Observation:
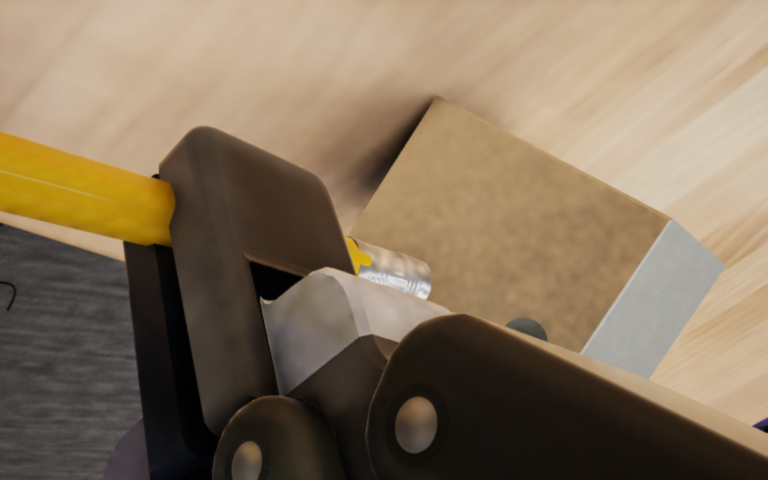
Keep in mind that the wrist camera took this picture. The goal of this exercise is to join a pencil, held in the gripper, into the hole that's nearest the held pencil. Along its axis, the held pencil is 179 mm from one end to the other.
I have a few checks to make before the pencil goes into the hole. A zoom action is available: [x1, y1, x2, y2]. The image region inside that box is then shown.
[360, 210, 630, 480]
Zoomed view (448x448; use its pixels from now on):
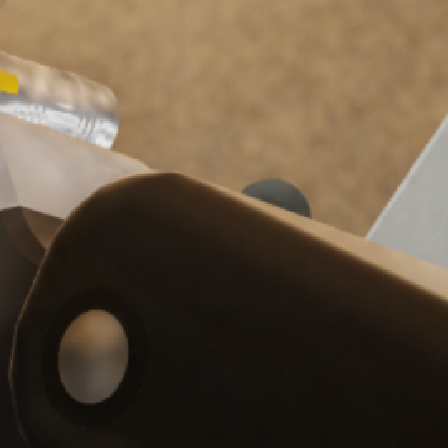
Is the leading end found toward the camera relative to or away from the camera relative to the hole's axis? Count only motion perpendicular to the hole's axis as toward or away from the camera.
Away
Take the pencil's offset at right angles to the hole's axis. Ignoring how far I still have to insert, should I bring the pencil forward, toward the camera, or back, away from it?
I should bring it forward.
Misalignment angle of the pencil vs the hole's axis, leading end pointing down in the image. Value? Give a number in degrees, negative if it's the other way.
-7.1
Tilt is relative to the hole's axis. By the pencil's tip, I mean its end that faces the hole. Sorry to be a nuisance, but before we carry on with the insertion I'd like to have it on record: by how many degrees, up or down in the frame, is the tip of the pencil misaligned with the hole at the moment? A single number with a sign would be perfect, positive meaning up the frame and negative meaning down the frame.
+7.1°
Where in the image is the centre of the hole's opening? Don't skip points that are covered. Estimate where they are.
(265, 227)
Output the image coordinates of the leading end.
(88, 123)
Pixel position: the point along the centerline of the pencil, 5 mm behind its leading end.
(52, 113)
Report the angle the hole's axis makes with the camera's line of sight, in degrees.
33.5
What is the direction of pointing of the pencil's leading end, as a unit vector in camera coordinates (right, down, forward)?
[0.66, 0.21, 0.73]
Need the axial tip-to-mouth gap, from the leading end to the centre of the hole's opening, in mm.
29.3
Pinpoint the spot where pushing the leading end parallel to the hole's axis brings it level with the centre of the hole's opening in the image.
(255, 205)
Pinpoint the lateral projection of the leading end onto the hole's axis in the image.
(98, 147)
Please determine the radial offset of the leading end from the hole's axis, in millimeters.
2.8
